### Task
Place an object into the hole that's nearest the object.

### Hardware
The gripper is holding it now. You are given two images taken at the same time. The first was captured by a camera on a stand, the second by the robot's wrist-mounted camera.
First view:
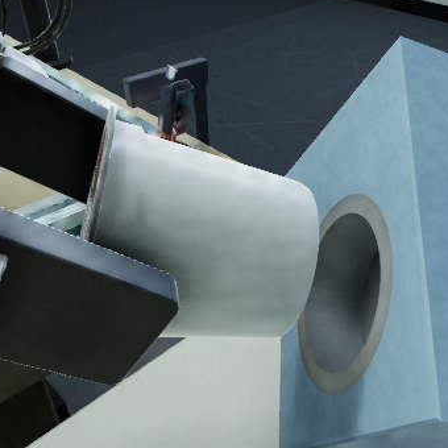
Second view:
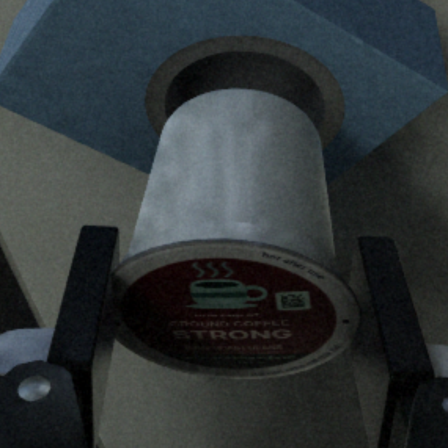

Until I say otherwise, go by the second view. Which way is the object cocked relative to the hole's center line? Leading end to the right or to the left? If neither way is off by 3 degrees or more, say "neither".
neither

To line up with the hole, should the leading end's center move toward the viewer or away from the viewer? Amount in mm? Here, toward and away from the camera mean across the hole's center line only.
away, 6 mm

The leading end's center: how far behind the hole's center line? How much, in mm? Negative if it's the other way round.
-6
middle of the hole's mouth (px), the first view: (338,291)
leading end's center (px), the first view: (288,259)
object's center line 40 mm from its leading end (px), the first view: (108,229)
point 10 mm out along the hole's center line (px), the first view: (301,285)
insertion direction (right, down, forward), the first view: [0.90, 0.19, 0.39]
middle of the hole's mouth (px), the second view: (244,110)
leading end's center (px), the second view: (241,140)
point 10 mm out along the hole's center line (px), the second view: (241,140)
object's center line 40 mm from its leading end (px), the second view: (228,297)
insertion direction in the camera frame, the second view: [0.06, -0.68, 0.73]
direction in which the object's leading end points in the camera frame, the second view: [0.06, -0.69, 0.72]
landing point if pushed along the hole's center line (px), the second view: (244,91)
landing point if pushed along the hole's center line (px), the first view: (348,270)

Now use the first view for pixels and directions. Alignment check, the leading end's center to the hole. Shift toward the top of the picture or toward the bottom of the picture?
down

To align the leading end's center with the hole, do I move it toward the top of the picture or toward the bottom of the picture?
down
